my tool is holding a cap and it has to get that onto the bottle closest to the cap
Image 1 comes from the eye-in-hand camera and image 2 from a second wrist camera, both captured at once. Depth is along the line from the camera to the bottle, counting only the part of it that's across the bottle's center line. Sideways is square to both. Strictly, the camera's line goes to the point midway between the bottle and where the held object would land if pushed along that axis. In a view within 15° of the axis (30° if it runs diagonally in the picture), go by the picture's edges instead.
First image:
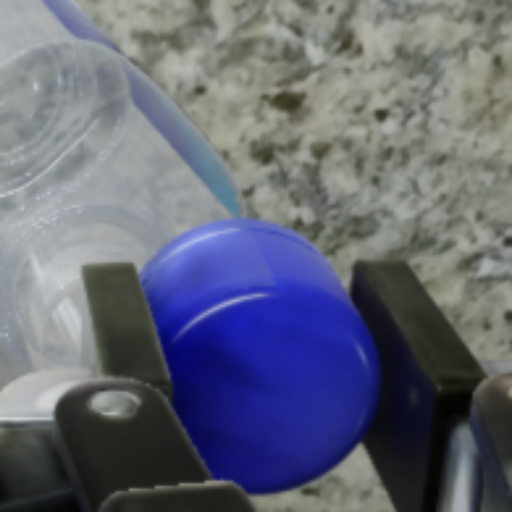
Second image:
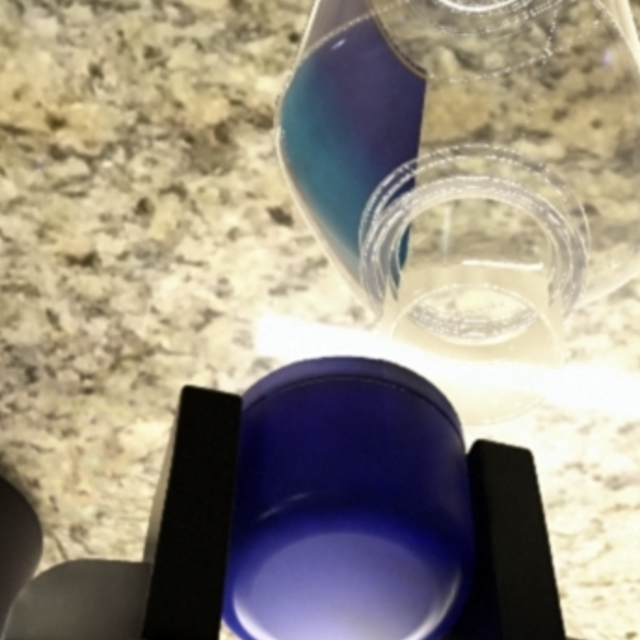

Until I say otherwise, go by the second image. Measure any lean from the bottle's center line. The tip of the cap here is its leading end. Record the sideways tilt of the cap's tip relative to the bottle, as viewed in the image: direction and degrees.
Left, 6°
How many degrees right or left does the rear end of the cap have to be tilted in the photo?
6° left.
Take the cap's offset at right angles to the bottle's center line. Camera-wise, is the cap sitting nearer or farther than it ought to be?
farther
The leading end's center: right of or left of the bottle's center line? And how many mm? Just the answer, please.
left, 15.6 mm
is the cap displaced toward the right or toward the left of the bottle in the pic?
toward the left
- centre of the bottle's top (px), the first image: (113, 344)
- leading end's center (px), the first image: (232, 322)
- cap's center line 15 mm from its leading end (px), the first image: (252, 370)
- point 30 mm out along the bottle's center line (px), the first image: (157, 437)
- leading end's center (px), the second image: (343, 448)
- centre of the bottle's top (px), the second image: (471, 355)
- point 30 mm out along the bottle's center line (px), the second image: (467, 521)
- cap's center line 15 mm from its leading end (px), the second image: (342, 539)
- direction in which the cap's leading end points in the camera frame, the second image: [-0.05, -0.51, 0.86]
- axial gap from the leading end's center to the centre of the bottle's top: 14.5 mm
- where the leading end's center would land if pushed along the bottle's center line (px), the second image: (354, 375)
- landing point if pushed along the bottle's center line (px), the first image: (206, 284)
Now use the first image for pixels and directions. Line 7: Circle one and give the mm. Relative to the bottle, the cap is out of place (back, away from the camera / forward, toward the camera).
Forward, toward the camera, 0.9 mm
